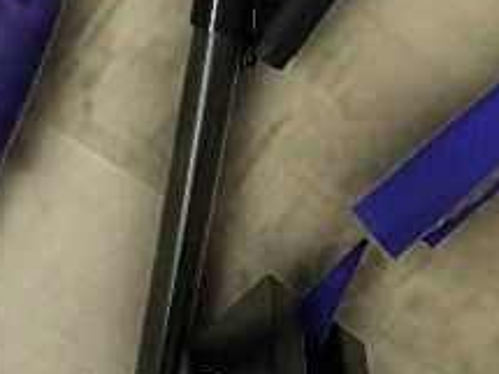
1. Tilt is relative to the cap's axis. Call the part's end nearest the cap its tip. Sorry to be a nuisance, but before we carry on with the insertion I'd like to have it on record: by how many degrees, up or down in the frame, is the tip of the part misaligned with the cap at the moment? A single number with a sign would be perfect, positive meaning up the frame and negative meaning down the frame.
+13°
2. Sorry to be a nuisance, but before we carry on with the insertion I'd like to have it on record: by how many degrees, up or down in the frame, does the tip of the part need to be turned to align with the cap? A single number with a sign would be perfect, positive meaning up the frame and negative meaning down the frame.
-13°
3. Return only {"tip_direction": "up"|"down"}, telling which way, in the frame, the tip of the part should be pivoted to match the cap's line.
{"tip_direction": "down"}
